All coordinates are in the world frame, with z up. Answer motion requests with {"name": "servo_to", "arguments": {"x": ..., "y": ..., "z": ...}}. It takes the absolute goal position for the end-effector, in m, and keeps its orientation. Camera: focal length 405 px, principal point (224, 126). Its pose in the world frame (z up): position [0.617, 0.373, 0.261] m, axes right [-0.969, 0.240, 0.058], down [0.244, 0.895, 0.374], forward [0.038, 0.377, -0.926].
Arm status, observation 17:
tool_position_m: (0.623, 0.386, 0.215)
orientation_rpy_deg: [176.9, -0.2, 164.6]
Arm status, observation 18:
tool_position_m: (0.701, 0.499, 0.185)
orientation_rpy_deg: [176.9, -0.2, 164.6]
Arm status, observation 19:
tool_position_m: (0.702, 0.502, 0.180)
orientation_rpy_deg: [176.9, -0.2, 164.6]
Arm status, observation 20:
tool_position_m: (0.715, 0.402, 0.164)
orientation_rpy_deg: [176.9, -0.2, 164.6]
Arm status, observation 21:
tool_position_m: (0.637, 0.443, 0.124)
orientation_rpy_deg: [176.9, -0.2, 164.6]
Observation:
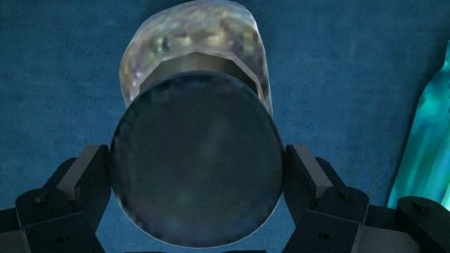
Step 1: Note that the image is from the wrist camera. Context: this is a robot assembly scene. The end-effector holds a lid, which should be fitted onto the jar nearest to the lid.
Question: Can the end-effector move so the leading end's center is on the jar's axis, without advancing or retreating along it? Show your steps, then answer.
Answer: Now at (0.637, 0.443, 0.124)
Move by (-0.001, -0.007, 0.000)
x: 0.637 - 0.001 = 0.636
y: 0.443 - 0.007 = 0.436
z: 0.124 + 0.000 = 0.124
Final answer: {"name": "servo_to", "arguments": {"x": 0.636, "y": 0.436, "z": 0.124}}

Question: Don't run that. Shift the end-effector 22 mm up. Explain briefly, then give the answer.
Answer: Now at (0.637, 0.443, 0.124)
Move by (0.000, 0.000, 0.022)
x: 0.637 + 0.000 = 0.637
y: 0.443 + 0.000 = 0.443
z: 0.124 + 0.022 = 0.146
Final answer: {"name": "servo_to", "arguments": {"x": 0.637, "y": 0.443, "z": 0.146}}

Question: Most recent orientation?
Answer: [176.9, -0.2, 164.6]

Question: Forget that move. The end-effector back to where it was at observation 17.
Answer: {"name": "servo_to", "arguments": {"x": 0.623, "y": 0.386, "z": 0.215}}
